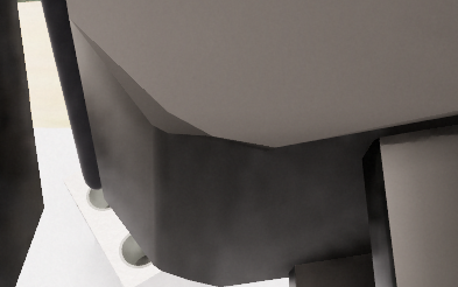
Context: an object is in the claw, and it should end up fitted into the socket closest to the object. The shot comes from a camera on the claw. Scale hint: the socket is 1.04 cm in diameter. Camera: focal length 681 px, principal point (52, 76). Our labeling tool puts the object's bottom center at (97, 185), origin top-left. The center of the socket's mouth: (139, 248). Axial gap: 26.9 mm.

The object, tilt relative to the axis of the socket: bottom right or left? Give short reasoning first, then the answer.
Bottom at (97, 185)
50 mm back along its center line: (68, 42)
If it were straight, that would be at (28, 48)
The difference has a component of 37.5 px right
At about 4.9 px/mm, that's 37.5 / 4.9 = 7.7 mm
Its top leans asin(7.7 / 50) = 9° that way, so its bottom points left
So: Left

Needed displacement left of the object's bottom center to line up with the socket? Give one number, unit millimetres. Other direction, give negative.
-2.9

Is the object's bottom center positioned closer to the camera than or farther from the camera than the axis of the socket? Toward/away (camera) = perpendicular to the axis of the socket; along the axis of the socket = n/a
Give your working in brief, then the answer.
Bottom at (97, 185), socket at (139, 248)
Gap along the axis ≈ 26.9 mm
Pushed straight in, it lands at (124, 239)
Its miss has a component of 15.1 px farther from the camera
Scale that way ≈ 3.13 px/mm
Offset = 15.1 / 3.13 = 4.8 mm
So: Farther

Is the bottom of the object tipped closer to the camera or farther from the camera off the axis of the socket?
Farther

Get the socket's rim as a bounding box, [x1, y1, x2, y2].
[121, 231, 158, 265]

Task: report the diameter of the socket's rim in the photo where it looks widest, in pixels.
38

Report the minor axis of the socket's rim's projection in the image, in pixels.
33

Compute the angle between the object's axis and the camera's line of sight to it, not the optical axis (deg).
36

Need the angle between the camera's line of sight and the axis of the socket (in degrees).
32

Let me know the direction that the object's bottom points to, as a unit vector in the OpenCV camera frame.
[0.16, 0.69, 0.70]

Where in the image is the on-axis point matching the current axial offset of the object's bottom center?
(114, 194)

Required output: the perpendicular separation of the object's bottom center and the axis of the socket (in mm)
5.6
